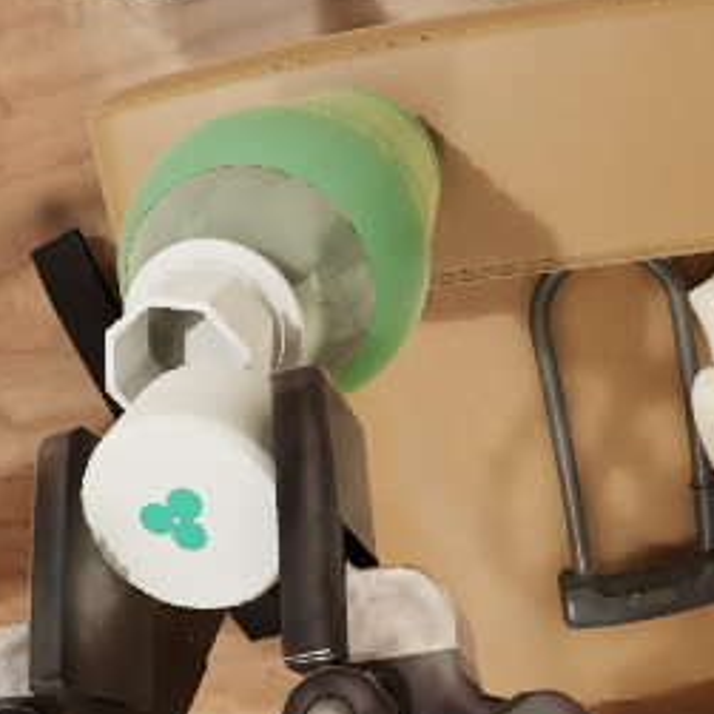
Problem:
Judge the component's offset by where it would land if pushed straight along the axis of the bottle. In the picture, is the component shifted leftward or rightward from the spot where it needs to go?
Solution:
It's shifted rightward.
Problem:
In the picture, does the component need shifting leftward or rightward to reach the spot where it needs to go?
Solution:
It needs shifting leftward.
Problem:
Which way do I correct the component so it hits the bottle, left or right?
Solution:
left
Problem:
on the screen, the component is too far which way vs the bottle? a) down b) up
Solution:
a
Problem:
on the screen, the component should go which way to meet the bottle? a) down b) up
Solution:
b
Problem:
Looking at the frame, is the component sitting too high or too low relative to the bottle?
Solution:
Too low
